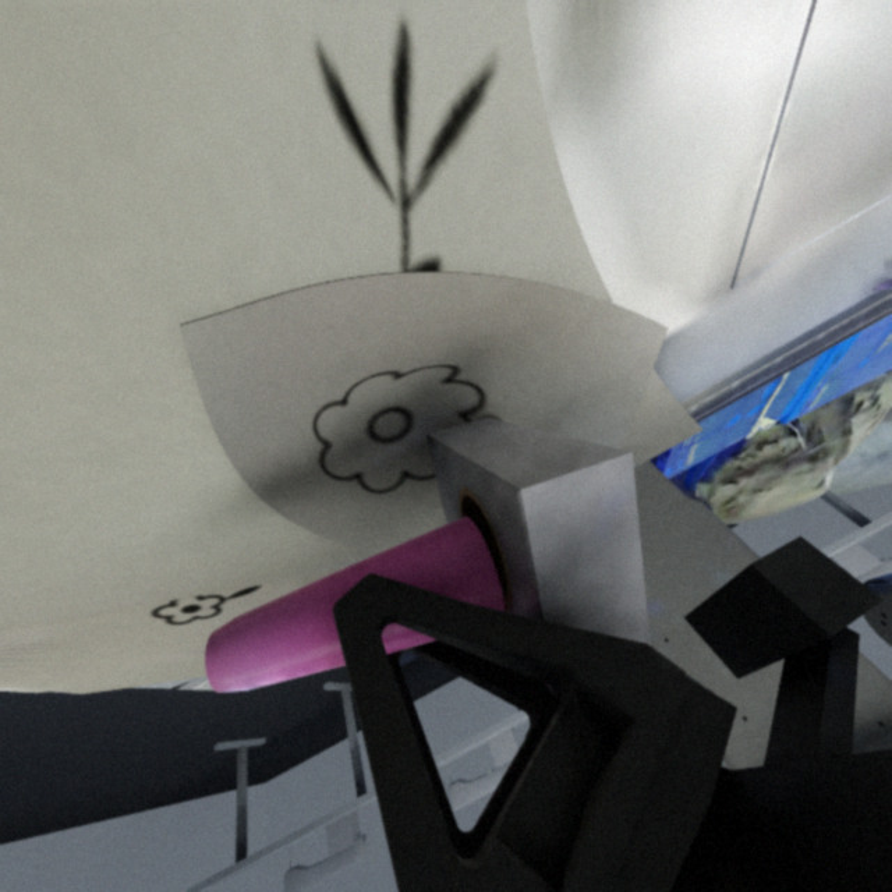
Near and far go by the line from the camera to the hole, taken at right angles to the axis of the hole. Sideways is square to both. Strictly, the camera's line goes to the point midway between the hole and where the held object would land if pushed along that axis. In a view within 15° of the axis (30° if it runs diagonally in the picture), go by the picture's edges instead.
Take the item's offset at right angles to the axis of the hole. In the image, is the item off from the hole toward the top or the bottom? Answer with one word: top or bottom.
bottom
